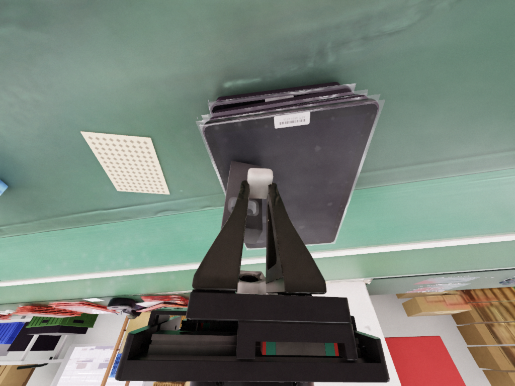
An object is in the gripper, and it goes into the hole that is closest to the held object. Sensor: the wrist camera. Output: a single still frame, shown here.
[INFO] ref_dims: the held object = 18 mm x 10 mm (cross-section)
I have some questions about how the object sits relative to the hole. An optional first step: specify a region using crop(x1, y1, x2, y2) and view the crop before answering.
crop(210, 150, 310, 250)
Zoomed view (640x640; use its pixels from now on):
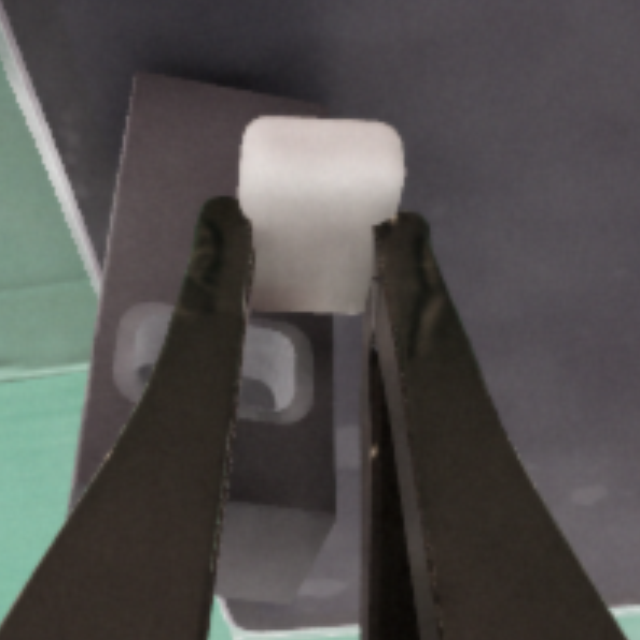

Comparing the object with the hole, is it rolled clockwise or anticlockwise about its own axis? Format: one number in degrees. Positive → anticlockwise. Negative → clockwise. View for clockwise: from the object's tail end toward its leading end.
2

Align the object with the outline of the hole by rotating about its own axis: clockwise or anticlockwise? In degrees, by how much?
Clockwise, 2°

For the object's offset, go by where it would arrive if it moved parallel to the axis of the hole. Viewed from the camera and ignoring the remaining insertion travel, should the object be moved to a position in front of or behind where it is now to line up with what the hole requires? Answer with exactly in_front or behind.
in_front

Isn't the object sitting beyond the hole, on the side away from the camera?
Yes

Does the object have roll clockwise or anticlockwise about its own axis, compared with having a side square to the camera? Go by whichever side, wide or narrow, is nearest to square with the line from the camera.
Anticlockwise

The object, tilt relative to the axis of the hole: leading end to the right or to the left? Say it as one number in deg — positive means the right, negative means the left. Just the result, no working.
8

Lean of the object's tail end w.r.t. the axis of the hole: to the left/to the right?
Left
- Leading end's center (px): (303, 291)
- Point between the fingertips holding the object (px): (312, 227)
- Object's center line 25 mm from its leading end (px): (325, 144)
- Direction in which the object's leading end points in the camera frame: [-0.10, 0.66, 0.75]
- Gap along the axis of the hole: 16 mm
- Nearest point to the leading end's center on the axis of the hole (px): (239, 286)
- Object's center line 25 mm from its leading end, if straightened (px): (356, 150)
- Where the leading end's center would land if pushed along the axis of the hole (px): (275, 365)
